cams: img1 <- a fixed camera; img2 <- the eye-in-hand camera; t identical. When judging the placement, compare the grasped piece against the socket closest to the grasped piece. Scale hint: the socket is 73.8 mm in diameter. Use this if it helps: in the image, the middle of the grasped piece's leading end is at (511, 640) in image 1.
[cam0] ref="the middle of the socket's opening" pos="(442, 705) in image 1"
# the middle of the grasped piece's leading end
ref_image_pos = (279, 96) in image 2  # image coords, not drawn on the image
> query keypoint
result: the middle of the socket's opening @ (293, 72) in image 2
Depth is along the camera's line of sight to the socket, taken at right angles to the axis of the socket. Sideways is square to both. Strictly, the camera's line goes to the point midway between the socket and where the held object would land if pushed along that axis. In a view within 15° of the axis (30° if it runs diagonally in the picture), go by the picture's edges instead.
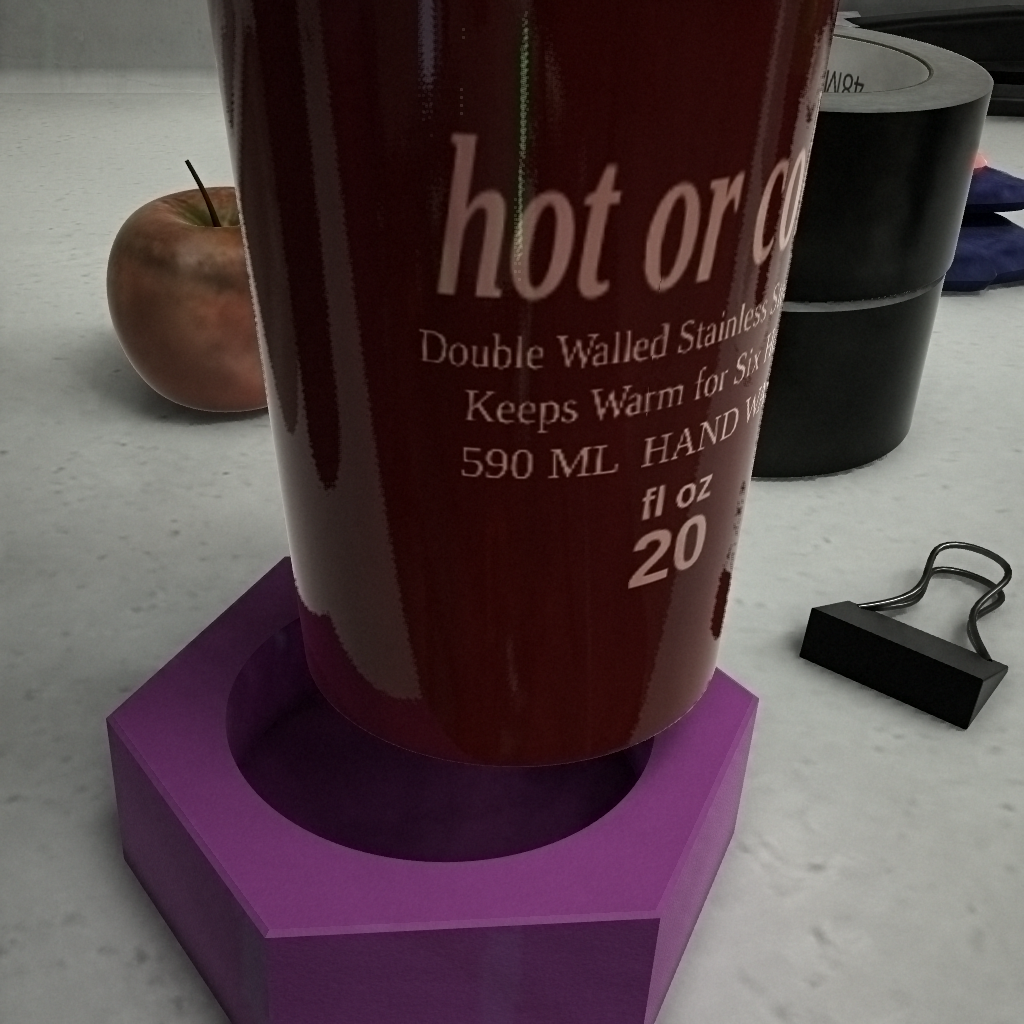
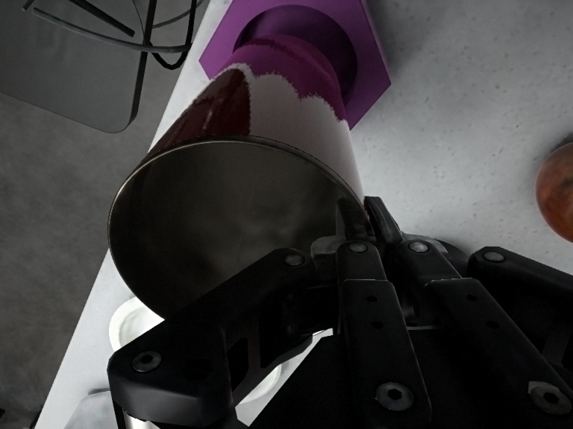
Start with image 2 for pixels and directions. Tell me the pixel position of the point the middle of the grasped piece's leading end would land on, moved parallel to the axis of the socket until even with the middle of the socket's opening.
(282, 87)

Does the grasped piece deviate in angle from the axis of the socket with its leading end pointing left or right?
Left

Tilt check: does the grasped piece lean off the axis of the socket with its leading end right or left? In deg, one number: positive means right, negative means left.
-3

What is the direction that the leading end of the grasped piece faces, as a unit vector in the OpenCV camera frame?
[0.08, -0.58, 0.81]

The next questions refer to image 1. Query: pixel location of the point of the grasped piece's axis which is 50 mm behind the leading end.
(515, 365)

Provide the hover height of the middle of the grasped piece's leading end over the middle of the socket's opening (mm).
14 mm

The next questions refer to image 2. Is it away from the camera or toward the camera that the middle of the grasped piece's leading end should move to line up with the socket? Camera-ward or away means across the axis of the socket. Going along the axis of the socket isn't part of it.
Toward

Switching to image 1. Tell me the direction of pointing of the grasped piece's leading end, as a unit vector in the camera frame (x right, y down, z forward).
[-0.01, 0.88, 0.47]

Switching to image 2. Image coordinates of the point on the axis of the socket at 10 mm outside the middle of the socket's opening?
(291, 78)

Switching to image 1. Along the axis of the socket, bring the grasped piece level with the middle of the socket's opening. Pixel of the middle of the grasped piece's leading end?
(507, 703)

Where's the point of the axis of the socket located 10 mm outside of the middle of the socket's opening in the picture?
(444, 659)

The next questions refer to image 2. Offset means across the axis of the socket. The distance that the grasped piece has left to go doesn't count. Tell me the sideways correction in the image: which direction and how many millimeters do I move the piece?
Right, 3 mm

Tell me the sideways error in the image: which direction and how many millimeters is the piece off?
Left, 3 mm
